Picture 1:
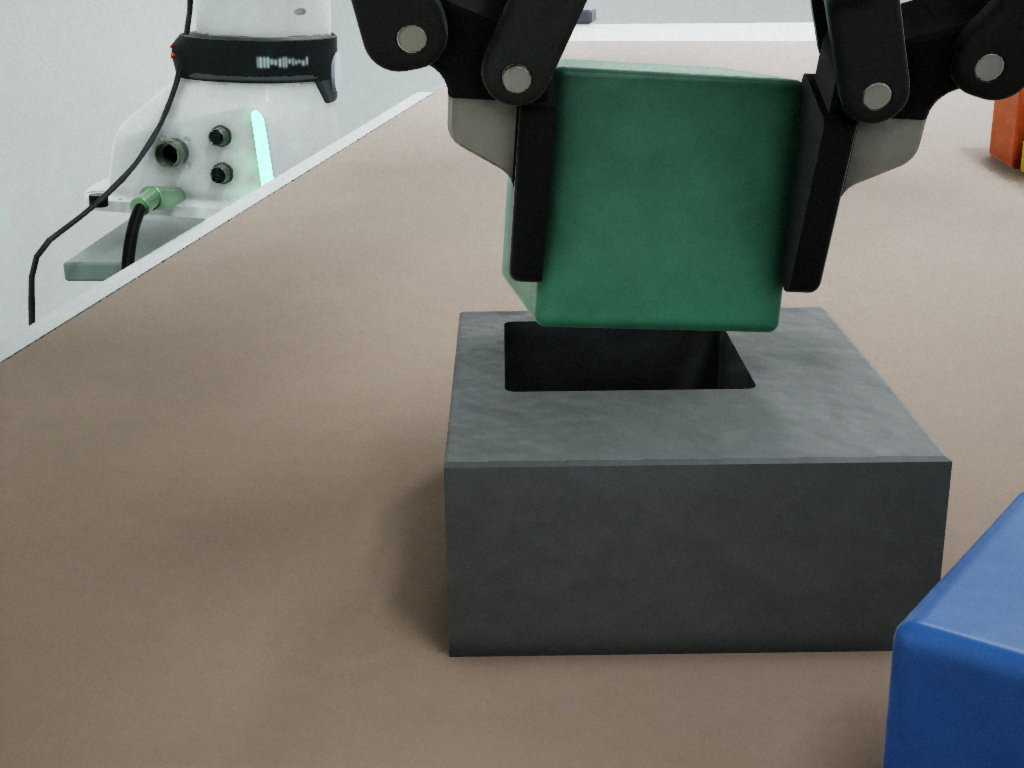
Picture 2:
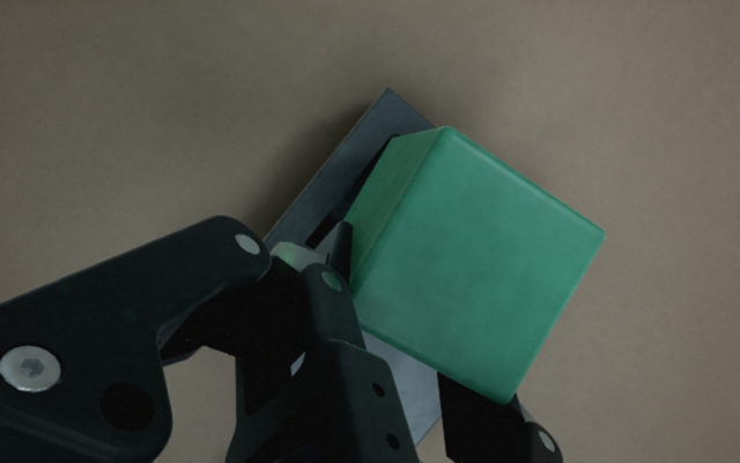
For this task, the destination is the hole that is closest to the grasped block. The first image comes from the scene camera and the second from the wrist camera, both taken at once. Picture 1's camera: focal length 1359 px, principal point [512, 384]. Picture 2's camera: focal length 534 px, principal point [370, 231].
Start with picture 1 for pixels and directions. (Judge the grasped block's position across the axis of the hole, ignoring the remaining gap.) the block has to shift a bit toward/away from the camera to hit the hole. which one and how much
toward, 0.6 mm
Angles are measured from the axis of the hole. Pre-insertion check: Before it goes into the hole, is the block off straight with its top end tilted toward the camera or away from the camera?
Its top end is tilted 4° away from the camera.
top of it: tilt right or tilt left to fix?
left
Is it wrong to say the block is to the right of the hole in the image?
No
